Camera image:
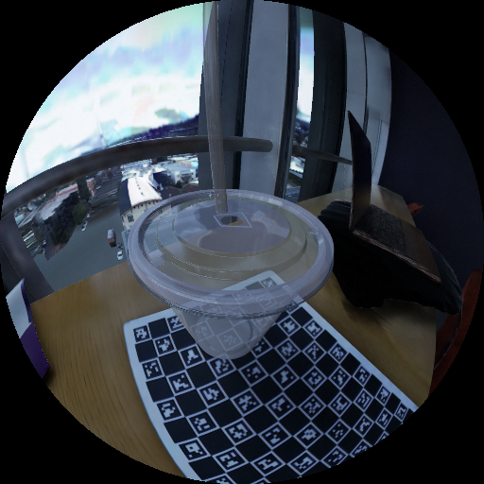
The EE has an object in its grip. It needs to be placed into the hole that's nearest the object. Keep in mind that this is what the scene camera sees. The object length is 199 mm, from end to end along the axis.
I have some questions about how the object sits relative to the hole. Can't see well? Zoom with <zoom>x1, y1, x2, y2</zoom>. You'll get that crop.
<zoom>150, 140, 260, 250</zoom>
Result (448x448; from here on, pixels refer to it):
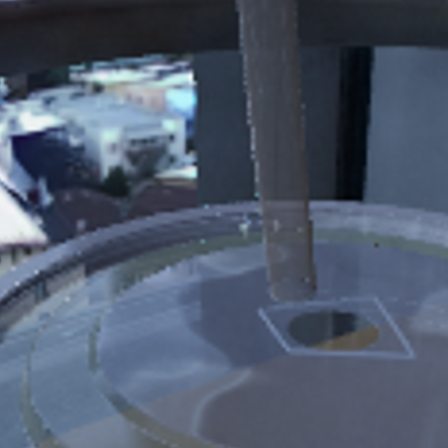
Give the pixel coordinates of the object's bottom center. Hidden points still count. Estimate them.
(293, 291)
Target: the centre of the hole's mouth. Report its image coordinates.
(346, 323)
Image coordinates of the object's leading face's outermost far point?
(294, 278)
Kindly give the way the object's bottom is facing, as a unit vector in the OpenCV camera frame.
[0.02, 0.73, 0.68]
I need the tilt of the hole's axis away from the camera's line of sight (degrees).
64°
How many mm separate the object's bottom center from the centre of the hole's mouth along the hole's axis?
1.7 mm
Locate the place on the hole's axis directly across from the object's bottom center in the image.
(346, 310)
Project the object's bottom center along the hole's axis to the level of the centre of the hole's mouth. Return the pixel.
(293, 303)
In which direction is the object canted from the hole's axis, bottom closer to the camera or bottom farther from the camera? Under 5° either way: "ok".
farther
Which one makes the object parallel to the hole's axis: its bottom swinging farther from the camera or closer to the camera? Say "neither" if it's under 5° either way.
closer
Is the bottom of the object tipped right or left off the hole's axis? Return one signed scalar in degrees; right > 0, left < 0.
+5
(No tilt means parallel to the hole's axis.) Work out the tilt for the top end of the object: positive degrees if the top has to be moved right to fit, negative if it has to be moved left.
+5°
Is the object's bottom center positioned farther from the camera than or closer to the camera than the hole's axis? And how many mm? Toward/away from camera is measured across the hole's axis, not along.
farther, 5.6 mm
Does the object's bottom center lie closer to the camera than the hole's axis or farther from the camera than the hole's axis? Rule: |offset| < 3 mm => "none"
farther
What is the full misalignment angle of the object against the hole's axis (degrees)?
10°
